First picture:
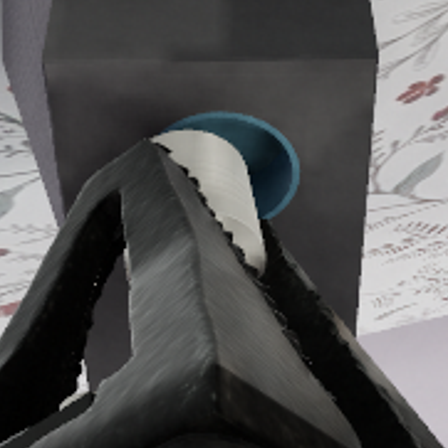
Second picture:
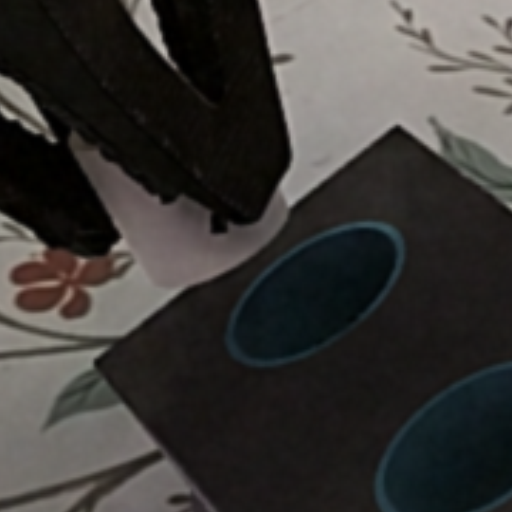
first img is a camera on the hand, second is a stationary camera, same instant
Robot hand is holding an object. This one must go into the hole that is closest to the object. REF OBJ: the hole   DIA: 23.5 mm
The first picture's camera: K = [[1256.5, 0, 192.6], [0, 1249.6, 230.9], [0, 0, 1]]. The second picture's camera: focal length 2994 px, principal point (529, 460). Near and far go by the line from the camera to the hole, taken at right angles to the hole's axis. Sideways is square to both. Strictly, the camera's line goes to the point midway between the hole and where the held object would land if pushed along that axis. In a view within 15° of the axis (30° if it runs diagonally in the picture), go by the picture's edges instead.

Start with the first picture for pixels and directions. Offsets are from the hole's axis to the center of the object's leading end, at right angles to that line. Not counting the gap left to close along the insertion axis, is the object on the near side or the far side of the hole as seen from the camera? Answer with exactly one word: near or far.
near

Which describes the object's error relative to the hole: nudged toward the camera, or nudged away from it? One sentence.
It's nudged toward the camera.

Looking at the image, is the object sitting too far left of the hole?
Yes

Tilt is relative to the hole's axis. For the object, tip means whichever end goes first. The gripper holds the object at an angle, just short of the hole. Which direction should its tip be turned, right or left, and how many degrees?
Right, 6 degrees

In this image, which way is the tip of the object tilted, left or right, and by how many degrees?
Left, 6 degrees

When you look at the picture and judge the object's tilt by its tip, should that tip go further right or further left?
The tip should go further right.

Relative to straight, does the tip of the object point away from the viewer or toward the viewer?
away

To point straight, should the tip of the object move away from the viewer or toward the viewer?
toward
